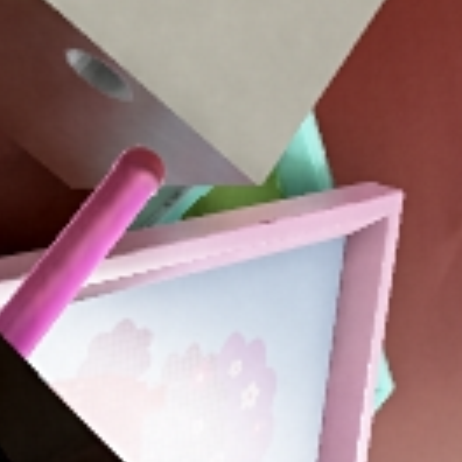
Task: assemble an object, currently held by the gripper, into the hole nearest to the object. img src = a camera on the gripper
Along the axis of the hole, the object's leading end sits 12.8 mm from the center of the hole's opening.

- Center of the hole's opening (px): [98, 74]
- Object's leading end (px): [148, 161]
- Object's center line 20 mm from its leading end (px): [78, 251]
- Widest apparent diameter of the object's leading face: 50 px
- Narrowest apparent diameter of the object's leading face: 28 px
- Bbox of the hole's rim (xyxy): [67, 50, 129, 98]
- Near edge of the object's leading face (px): [157, 150]
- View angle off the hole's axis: 71°
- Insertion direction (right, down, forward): [0.57, -0.79, 0.25]
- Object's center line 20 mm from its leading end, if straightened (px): [75, 265]
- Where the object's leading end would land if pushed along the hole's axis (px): [192, 97]
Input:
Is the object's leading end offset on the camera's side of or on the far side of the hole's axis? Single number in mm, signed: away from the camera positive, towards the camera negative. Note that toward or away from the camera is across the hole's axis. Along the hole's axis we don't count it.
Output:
-18
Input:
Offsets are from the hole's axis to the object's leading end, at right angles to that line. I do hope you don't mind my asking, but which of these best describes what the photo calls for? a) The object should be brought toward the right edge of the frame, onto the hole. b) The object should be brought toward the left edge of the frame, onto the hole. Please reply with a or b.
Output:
b
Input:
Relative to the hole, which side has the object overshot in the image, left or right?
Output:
Right
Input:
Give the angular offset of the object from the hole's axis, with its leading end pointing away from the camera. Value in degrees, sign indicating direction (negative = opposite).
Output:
17
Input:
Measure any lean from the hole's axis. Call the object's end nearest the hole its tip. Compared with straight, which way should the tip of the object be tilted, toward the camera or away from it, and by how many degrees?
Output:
Toward the camera, 17°
